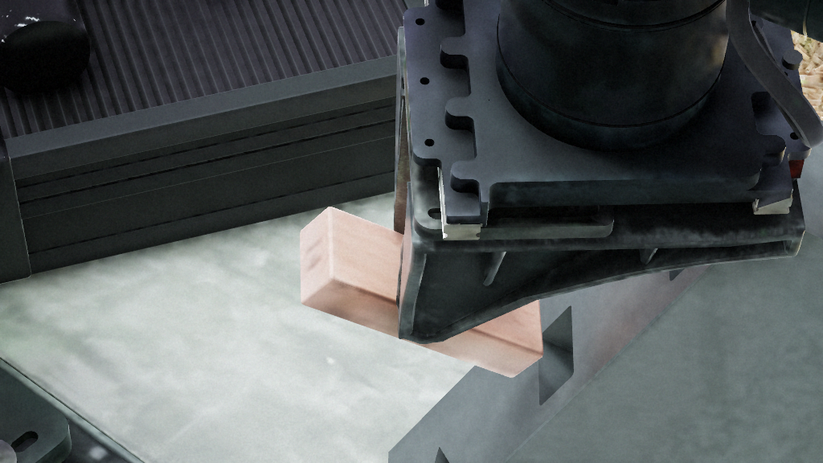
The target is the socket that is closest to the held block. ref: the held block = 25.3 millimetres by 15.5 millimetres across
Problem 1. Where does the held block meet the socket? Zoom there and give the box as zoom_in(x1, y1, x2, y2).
zoom_in(210, 3, 670, 463)
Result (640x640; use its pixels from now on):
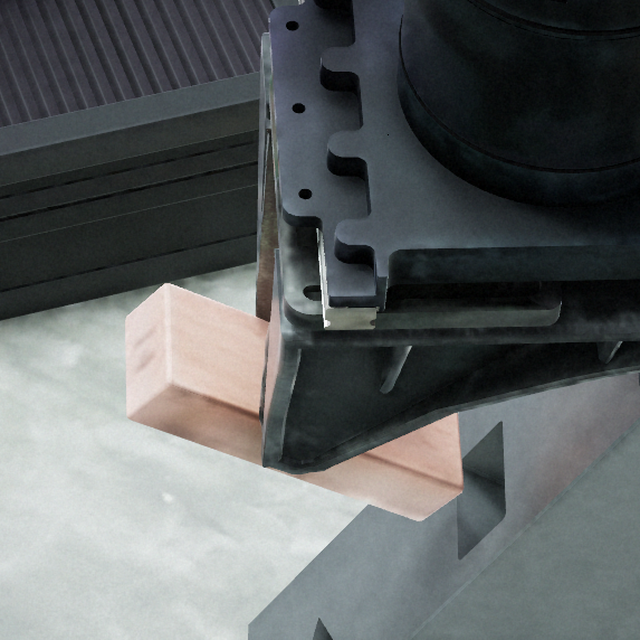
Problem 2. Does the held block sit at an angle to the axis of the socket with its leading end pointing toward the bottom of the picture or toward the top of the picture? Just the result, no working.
Up
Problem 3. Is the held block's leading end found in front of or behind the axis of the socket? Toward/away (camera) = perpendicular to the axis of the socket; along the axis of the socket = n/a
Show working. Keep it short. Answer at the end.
Leading end at x=439, y=457, socket at x=480, y=490
Gap along the axis ≈ 13.1 mm
Pushed straight in, it lands at x=490, y=479
Its miss has a component of 4.9 px toward the viewer
Scale that way ≈ 2.06 px/mm
Offset = 4.9 / 2.06 = 2.4 mm
Final answer: In front
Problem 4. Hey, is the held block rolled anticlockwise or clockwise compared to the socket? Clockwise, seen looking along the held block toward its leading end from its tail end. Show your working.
Across its leading end, its midline runs from x=435, y=407 to x=443, y=508
Matched to the socket, that would run from x=432, y=410 to x=447, y=505
So it's rolled about 6° clockwise
Final answer: Clockwise
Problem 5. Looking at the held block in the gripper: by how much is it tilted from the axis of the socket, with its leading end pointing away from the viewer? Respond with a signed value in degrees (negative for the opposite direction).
+8
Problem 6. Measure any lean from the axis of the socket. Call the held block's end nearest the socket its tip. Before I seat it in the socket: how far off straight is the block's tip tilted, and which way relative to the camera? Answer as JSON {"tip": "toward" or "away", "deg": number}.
{"tip": "away", "deg": 8}
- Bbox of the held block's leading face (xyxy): [413, 390, 466, 524]
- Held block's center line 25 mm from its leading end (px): x=345, y=423
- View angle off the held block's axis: 57°
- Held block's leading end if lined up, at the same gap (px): x=429, y=468
